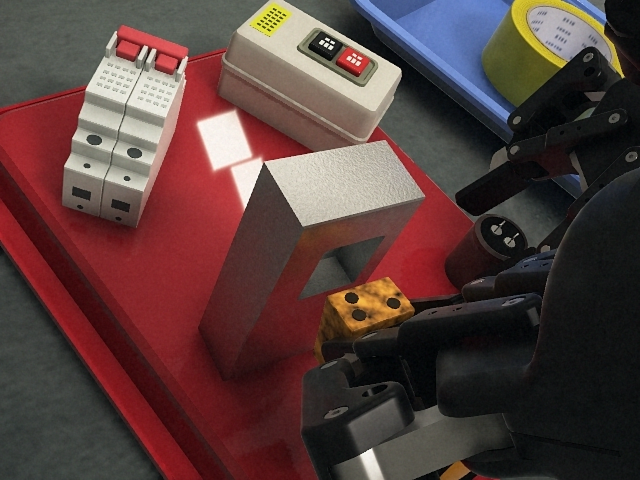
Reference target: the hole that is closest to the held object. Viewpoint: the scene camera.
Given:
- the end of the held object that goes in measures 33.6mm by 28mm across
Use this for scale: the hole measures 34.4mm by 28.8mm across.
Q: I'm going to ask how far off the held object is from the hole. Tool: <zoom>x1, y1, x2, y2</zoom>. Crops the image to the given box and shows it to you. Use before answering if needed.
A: <zoom>160, 150, 490, 480</zoom>
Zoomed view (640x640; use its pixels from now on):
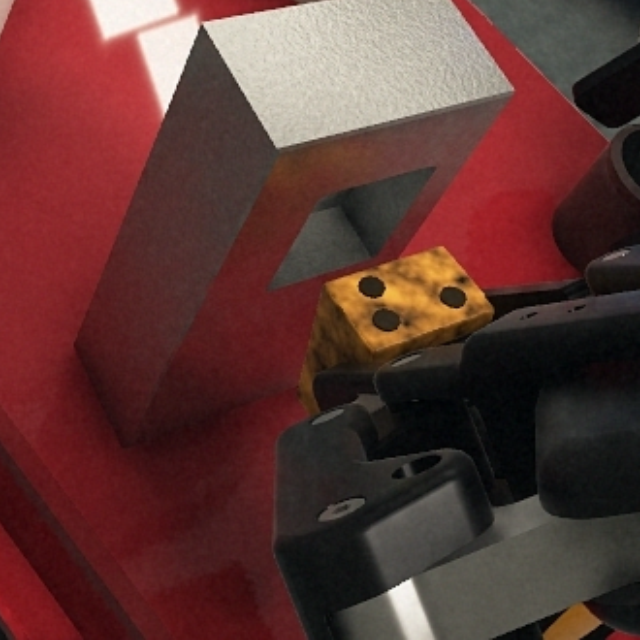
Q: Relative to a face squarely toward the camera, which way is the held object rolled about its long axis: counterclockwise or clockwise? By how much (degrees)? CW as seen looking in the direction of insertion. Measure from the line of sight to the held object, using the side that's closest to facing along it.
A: clockwise, 33.9°
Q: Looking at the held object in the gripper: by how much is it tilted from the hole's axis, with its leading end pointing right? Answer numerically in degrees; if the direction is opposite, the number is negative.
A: -6.1
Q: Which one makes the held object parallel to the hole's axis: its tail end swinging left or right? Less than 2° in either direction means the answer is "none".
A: left
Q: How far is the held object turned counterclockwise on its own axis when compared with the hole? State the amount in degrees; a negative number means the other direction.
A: +3.3
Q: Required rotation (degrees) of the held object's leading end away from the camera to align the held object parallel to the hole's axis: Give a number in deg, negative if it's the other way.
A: -12.7
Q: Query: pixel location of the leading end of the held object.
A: [367, 320]
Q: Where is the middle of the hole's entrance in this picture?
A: [350, 229]
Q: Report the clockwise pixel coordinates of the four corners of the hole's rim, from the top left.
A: [320, 196], [440, 163], [376, 257], [264, 292]
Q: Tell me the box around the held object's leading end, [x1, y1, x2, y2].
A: [293, 242, 443, 395]
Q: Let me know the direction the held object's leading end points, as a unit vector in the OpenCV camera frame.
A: [-0.50, -0.63, 0.59]
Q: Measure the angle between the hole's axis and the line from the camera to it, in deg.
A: 68.9°
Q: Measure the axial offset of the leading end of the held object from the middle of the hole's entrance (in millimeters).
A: 17.5 mm
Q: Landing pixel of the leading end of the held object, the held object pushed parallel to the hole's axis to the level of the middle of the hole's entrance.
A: [324, 248]
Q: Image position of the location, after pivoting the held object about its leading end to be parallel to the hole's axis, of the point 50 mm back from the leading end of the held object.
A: [502, 549]
